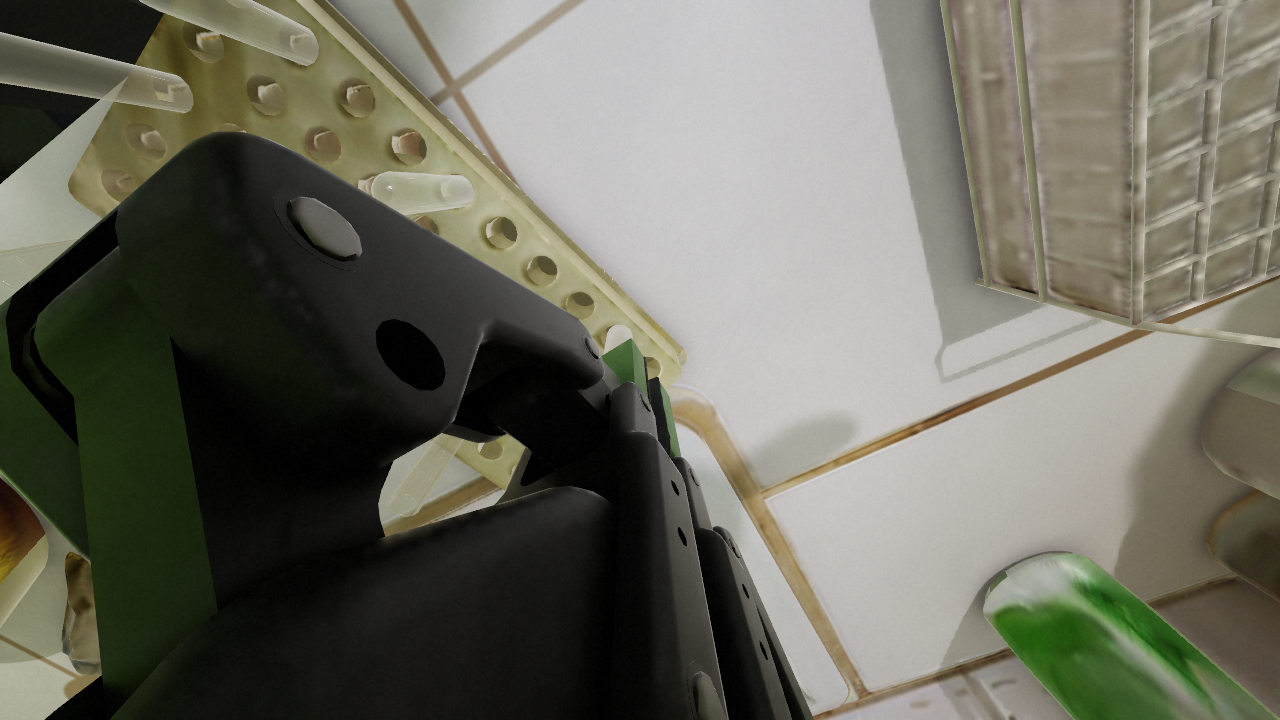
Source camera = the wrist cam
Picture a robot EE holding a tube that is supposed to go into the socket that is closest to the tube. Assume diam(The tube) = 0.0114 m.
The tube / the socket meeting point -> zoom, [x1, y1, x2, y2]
[560, 290, 660, 390]
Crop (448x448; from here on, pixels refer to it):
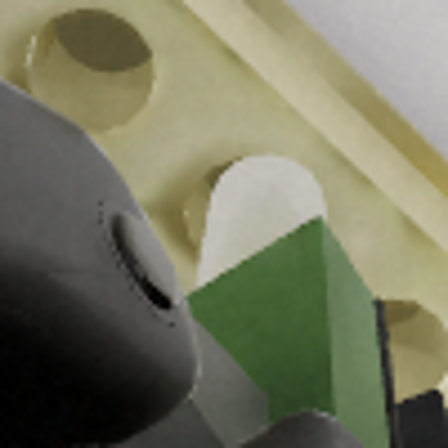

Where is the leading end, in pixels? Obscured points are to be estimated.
(267, 208)

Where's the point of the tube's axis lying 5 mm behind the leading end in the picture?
(266, 225)

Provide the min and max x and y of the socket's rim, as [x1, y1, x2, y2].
[185, 159, 308, 274]

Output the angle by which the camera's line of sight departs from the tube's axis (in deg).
20

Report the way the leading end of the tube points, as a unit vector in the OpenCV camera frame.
[-0.02, -0.39, 0.92]

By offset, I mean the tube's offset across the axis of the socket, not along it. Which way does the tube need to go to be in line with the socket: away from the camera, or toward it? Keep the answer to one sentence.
It needs to go away from the camera.

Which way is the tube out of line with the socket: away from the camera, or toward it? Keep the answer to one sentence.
It is out of line toward the camera.

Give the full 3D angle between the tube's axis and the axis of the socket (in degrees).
1
